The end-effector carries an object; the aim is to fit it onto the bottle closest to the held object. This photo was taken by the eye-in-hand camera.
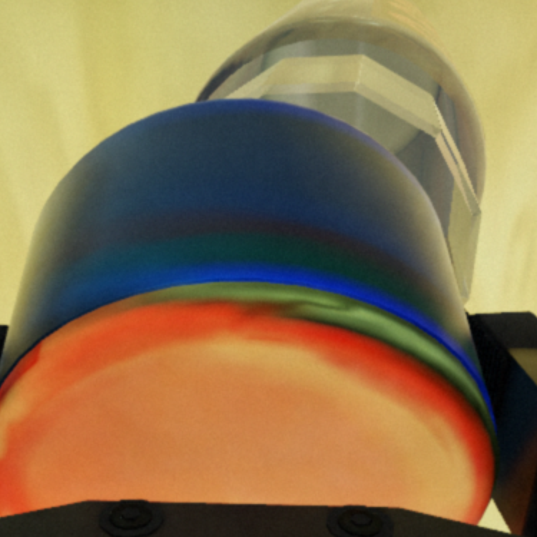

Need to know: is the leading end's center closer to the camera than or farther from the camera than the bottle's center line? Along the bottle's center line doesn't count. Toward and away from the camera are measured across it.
farther
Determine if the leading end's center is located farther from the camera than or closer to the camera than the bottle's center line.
farther
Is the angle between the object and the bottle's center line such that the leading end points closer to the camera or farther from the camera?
closer
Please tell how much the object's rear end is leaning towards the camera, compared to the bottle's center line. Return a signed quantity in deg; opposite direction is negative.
-13
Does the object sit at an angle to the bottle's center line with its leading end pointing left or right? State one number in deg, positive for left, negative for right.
14
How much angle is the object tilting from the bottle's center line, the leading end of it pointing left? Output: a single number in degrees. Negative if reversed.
14
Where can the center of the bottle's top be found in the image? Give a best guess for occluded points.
(305, 255)
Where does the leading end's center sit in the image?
(232, 292)
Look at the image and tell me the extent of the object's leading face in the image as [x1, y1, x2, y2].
[30, 95, 441, 424]
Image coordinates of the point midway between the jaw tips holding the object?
(233, 367)
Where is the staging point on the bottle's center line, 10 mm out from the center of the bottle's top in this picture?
(300, 277)
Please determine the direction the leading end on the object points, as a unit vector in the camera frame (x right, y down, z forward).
[0.05, -0.73, 0.68]
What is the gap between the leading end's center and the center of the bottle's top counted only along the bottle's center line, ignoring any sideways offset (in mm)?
17.4
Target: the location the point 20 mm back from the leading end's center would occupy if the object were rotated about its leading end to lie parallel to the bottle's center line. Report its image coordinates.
(207, 351)
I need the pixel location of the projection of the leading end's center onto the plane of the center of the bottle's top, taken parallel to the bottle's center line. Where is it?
(248, 253)
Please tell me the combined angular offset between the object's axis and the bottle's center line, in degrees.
18
